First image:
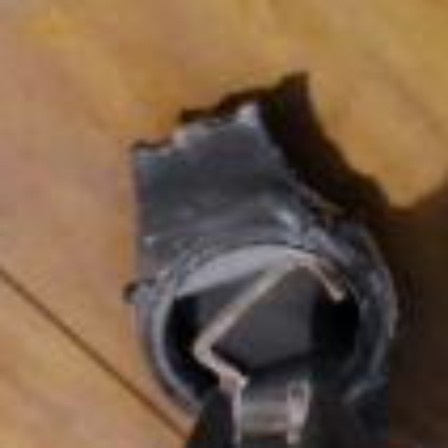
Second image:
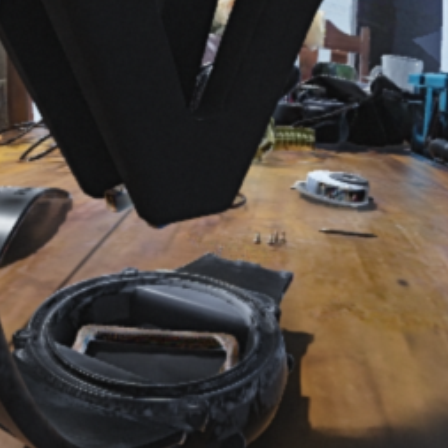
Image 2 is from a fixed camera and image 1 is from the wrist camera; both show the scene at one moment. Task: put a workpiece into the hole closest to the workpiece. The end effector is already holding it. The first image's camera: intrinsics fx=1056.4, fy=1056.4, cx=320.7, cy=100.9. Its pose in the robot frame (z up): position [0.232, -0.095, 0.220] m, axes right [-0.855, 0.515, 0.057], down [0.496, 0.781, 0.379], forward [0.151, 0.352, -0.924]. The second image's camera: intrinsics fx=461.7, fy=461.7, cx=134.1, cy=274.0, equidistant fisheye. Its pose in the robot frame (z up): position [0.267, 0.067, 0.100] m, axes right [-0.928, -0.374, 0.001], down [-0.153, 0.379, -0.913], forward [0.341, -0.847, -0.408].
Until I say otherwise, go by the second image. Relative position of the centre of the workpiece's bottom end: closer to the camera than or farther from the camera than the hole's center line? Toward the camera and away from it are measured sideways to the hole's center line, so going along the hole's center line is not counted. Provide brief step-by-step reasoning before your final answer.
The second image: leading end at (165, 204), hole at (154, 321)
The first image: leading end at (264, 402), hole at (265, 337)
Let g be the gap along the axis, d the offset away from the second image's camera, and s the offset to the right in the second image
s ≈ 1.3 mm
In the second image it looks 18.7 mm out along the axis: 0.87 g + 0.5 d = 18.7
In the first image it looks 10.3 mm out along the axis: 0.57 g - 0.53 d - 0.63 s = 10.3
Solving: g = 20.7 mm, d = 1.3 mm
Answer: Farther

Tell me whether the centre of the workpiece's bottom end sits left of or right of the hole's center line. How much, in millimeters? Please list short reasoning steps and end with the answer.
Leading end at (165, 204), hole at (154, 321)
Gap along the axis ≈ 20.9 mm
Pushed straight in, it lands at (161, 318)
Its miss has a component of 7.5 px right
Scale that way ≈ 5.65 px/mm
Offset = 7.5 / 5.65 = 1.3 mm
Answer: Right, 1.3 mm

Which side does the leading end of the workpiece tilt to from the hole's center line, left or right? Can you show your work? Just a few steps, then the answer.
Leading end at (165, 204)
10 mm back along its center line: (153, 145)
If it were straight, that would be at (166, 142)
The difference has a component of 12.5 px left
At about 6.53 px/mm, that's 12.5 / 6.53 = 1.9 mm
Its back end leans asin(1.9 / 10) = 11° that way, so its leading end points right
Answer: Right

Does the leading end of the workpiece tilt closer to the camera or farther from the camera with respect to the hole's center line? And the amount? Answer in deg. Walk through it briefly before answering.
If it were straight, the workpiece would be seen about 75° from end-on
It's seen about 67° from end-on
Its back end leans 75 - 67 = 8° closer to the camera, so its leading end points farther from the camera
Answer: Farther, 8°
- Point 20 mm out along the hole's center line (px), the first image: (266, 408)
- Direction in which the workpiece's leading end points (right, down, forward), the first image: [-0.03, -0.58, 0.81]
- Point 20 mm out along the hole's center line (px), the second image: (156, 211)
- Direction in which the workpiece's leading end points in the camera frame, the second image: [0.20, 0.84, 0.51]
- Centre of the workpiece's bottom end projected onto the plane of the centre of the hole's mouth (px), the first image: (264, 328)

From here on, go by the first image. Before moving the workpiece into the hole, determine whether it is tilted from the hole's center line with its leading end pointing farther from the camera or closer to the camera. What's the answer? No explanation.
Closer

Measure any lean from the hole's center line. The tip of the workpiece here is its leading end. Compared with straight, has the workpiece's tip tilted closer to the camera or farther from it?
Closer to the camera.
